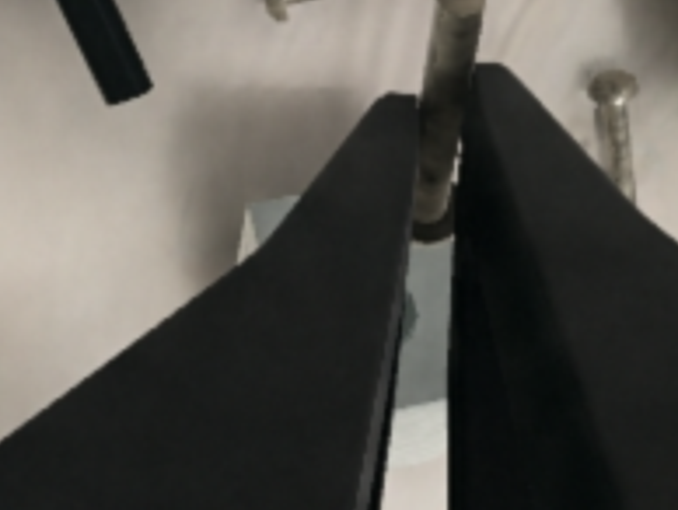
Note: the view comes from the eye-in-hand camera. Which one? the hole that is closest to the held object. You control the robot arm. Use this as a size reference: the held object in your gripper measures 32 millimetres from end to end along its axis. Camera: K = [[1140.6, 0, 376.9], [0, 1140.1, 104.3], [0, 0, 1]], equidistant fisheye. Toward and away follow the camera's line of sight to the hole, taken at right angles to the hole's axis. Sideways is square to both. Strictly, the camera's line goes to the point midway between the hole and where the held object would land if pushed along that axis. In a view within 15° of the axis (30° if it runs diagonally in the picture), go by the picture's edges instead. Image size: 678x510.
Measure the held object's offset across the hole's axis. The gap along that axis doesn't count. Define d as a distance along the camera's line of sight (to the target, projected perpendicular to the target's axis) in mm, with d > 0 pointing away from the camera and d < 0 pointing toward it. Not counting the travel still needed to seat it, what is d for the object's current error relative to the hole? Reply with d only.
-3.1
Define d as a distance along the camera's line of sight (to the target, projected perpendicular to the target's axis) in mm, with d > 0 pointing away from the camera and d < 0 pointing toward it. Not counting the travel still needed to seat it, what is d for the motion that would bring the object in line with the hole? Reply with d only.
3.1
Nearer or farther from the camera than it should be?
nearer
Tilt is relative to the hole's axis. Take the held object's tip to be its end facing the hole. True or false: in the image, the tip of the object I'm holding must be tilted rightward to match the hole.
False
